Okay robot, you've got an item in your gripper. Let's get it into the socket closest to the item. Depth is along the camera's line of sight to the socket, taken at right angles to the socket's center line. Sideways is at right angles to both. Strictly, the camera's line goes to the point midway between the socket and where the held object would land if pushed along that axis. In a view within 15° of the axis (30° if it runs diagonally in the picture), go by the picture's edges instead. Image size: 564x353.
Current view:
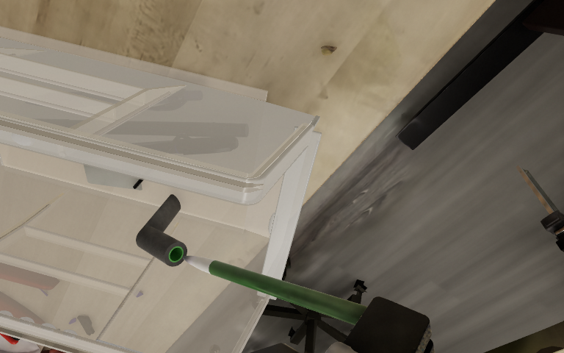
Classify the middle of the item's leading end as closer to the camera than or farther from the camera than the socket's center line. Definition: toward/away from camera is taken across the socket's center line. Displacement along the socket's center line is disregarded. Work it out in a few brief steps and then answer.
Leading end at (183, 257), socket at (176, 254)
Gap along the axis ≈ 2.3 mm
Pushed straight in, it lands at (181, 256)
Its miss has a component of 5.4 px farther from the camera
Scale that way ≈ 1.22 px/mm
Offset = 5.4 / 1.22 = 4.4 mm
=> farther
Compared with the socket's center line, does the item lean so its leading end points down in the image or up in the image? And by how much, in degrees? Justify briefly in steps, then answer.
Leading end at (183, 257)
50 mm back along its center line: (235, 274)
If it were straight, that would be at (232, 285)
The difference has a component of 10.7 px up in the image
At about 1.89 px/mm, that's 10.7 / 1.89 = 5.7 mm
Its tail end leans asin(5.7 / 50) = 7° that way, so its leading end points down in the image
=> 7 degrees down
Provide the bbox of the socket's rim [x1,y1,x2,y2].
[169, 247, 182, 261]
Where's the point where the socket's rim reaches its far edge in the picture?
(180, 257)
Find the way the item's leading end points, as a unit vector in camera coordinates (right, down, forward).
[-0.77, -0.04, 0.63]
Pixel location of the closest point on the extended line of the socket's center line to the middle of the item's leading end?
(178, 255)
